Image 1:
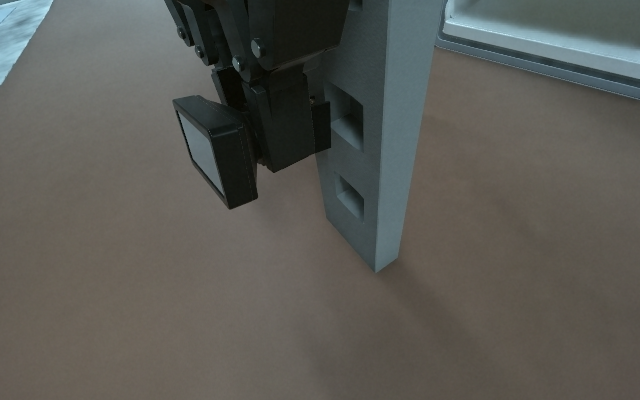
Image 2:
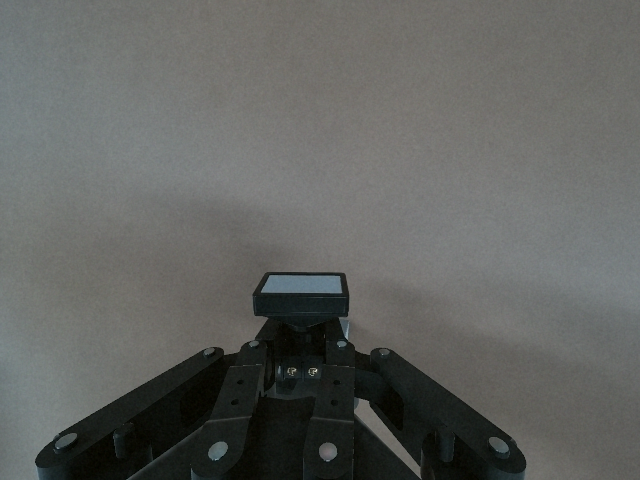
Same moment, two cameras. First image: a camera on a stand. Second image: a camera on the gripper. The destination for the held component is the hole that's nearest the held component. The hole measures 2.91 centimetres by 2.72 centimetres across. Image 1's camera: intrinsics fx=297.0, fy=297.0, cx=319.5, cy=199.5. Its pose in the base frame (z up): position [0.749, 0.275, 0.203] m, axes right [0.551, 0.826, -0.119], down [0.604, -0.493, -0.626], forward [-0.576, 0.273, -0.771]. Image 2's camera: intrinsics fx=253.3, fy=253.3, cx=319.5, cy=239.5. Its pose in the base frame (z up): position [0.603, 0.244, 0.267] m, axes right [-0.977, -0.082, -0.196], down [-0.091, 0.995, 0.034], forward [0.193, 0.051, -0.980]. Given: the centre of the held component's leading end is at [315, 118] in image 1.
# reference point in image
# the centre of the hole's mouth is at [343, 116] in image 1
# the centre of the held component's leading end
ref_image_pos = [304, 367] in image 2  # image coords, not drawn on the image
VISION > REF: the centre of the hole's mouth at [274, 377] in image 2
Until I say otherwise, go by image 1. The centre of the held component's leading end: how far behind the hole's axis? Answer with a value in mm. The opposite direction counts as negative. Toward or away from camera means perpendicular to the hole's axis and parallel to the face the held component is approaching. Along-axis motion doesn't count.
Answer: 17.7
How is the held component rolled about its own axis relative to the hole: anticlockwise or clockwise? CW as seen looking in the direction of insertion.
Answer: anticlockwise
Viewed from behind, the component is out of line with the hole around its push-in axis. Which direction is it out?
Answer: Counterclockwise
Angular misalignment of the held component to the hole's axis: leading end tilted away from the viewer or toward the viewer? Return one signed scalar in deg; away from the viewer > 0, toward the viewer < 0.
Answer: 10
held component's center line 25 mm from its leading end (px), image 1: [271, 131]
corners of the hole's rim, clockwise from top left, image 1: [322, 76], [363, 103], [363, 154], [328, 125]
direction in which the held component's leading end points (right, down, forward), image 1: [0.81, -0.36, 0.46]
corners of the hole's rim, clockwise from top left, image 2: [262, 362], [302, 370], [290, 396], [242, 385]
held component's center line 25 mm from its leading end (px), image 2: [304, 333]
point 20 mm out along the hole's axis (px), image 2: [277, 346]
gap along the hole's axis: 5.7 mm
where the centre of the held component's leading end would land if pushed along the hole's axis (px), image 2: [304, 376]
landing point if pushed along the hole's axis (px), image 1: [324, 113]
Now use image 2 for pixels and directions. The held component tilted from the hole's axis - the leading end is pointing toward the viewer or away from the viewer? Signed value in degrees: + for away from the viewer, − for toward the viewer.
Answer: 12
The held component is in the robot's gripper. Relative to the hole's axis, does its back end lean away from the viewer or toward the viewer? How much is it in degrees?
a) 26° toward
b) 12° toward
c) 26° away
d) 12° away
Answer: b
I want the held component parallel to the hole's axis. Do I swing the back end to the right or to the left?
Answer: right
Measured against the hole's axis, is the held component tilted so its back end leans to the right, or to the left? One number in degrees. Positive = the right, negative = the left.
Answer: -6
